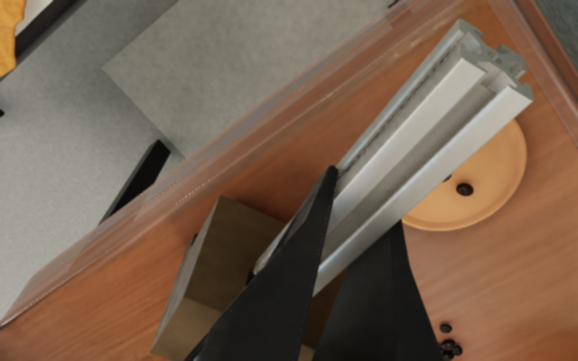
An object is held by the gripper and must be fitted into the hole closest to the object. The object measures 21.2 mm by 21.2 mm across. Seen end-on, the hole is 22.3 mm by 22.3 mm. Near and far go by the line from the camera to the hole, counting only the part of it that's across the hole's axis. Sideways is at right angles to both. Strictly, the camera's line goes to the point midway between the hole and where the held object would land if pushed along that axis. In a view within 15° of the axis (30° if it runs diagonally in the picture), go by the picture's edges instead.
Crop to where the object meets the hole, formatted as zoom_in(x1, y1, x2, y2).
zoom_in(180, 141, 400, 361)
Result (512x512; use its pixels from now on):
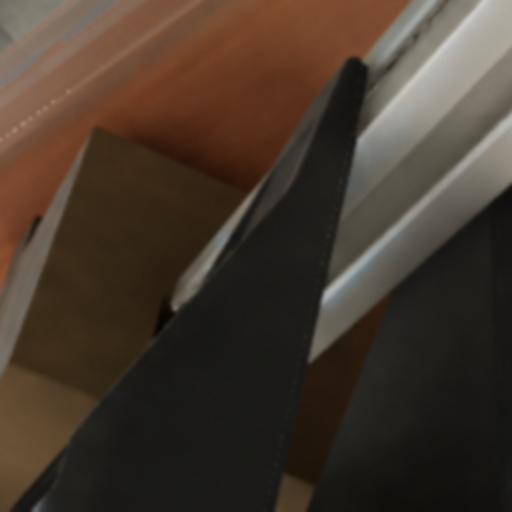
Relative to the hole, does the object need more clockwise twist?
No.
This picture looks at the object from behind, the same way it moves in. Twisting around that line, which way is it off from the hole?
Clockwise.
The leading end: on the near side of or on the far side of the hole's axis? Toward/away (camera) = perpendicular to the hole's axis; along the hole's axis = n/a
Near side
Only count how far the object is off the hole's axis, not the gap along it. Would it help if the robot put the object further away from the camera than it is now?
Yes
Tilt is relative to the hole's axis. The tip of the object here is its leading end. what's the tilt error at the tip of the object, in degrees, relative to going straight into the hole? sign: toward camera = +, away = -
-6°
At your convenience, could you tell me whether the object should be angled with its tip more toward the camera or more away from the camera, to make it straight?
Toward
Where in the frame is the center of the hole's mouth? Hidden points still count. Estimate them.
x=205, y=358
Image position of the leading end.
x=215, y=344
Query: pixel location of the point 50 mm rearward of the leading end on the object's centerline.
x=347, y=207
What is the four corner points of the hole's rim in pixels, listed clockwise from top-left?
x=164, y=292, x=263, y=335, x=249, y=428, x=141, y=384
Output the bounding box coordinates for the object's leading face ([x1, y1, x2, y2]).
[148, 275, 276, 417]
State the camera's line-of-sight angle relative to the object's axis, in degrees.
36°
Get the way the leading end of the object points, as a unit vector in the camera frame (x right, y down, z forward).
[-0.43, 0.58, 0.69]
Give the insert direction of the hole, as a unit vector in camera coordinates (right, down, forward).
[-0.44, 0.67, 0.60]
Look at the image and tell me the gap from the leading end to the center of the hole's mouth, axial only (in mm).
8.3 mm
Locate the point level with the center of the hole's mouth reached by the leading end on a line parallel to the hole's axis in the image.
x=197, y=367
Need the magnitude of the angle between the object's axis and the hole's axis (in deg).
7°
